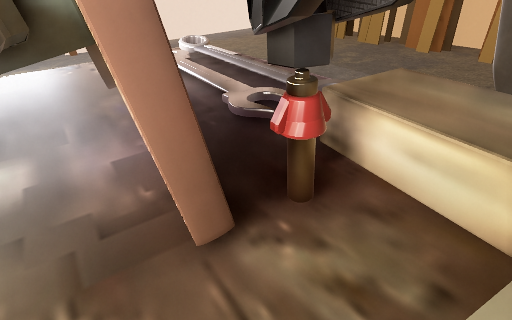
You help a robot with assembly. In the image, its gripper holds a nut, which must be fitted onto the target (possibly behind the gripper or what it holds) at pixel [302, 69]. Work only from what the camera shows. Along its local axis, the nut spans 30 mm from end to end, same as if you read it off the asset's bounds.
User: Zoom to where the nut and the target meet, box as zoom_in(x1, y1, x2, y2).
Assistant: zoom_in(250, 0, 360, 110)
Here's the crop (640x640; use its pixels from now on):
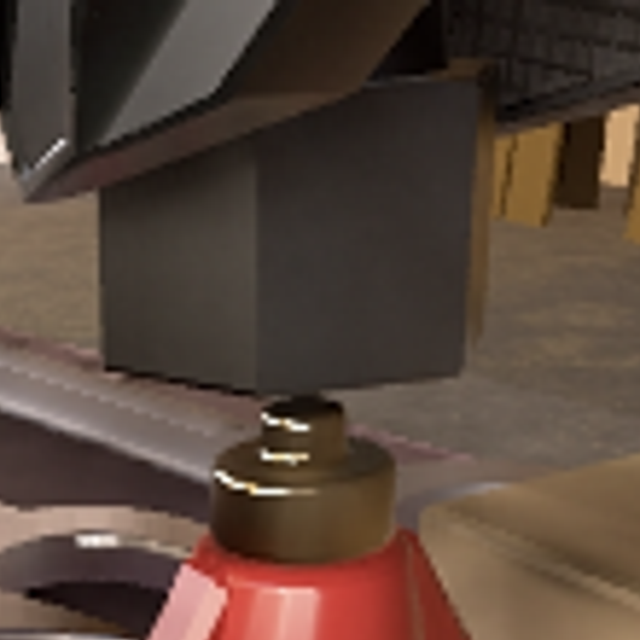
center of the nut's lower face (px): (296, 354)
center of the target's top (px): (303, 404)
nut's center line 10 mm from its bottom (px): (299, 183)
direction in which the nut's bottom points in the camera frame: [0.05, 0.88, 0.48]
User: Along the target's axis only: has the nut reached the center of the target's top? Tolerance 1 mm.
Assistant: yes
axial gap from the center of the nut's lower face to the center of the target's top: 1 mm
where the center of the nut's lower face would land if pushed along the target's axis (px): (296, 363)
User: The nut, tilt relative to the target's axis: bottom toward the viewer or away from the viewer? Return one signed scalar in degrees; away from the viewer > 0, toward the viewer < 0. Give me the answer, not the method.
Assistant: -2
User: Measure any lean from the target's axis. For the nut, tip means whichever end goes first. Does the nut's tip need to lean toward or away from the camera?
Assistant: It needs to lean away from the camera.
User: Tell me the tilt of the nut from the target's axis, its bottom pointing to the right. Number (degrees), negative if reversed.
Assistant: 0
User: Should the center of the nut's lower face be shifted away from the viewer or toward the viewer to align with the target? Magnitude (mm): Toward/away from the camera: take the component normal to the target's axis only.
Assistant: 9 mm toward
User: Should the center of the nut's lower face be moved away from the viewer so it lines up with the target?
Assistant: no
